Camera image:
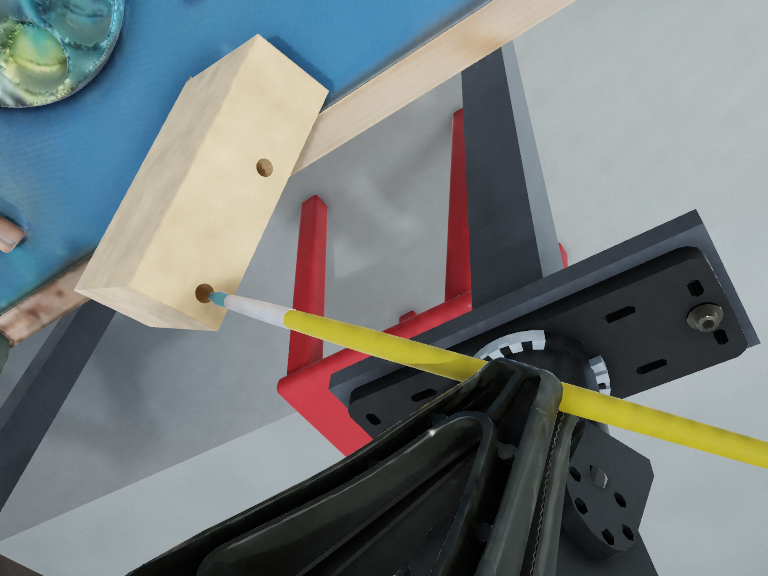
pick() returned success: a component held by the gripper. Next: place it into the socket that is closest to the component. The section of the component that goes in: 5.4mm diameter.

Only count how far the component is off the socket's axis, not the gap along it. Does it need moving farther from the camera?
No.

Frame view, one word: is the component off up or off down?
down

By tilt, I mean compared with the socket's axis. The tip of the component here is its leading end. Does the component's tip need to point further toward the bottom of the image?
Yes

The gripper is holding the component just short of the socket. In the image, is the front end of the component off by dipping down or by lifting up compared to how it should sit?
up

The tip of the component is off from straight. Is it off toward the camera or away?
toward

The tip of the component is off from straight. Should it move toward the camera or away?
away

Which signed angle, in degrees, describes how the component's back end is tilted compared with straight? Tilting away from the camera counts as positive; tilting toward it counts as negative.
+4°
